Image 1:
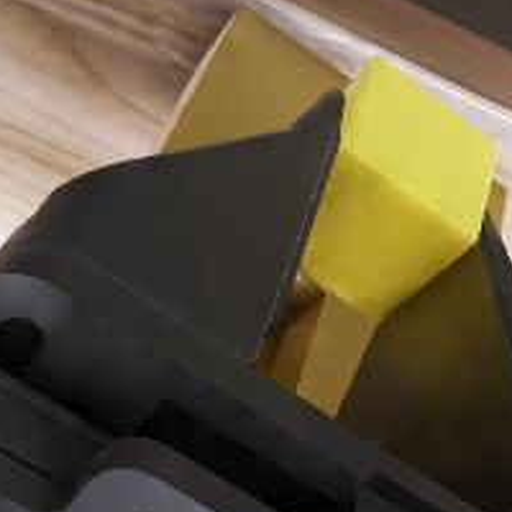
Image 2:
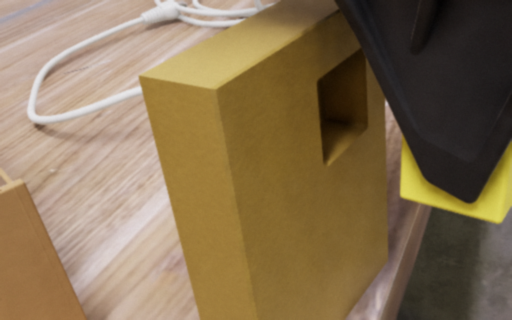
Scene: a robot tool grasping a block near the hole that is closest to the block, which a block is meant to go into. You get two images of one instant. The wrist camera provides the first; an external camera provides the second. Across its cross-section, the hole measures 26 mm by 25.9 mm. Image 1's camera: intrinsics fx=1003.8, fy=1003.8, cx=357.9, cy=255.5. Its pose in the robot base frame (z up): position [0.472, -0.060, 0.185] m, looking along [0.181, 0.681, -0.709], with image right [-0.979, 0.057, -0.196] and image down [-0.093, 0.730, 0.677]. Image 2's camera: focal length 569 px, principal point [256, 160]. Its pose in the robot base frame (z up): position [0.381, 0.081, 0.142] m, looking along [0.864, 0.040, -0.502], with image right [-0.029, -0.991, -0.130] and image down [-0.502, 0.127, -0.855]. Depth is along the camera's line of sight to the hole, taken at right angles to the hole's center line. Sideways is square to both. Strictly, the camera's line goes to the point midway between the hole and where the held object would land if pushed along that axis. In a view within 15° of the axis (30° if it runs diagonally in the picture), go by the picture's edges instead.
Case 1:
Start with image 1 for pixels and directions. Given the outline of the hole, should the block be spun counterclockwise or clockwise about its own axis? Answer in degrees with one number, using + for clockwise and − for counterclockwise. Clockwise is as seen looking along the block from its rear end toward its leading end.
-3

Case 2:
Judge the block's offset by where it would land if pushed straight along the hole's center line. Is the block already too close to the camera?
No

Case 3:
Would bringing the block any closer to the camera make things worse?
No
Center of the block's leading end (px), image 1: [334, 234]
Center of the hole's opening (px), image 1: [247, 307]
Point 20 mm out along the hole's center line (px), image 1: [309, 245]
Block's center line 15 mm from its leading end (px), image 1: [390, 179]
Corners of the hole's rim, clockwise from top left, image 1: [205, 216], [326, 292], [292, 404], [155, 324]
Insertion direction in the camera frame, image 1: [-0.56, 0.52, 0.65]
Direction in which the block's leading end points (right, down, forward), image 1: [-0.56, 0.53, 0.64]
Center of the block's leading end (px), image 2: [419, 135]
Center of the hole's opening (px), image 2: [344, 106]
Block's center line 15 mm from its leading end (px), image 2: [481, 147]
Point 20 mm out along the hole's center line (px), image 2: [415, 119]
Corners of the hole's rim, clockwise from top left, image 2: [316, 80], [365, 44], [368, 127], [323, 170]
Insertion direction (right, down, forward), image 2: [-0.80, -0.21, 0.56]
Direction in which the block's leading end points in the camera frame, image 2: [-0.80, -0.22, 0.56]
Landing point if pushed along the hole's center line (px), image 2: [340, 120]
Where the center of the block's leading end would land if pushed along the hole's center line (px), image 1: [264, 303]
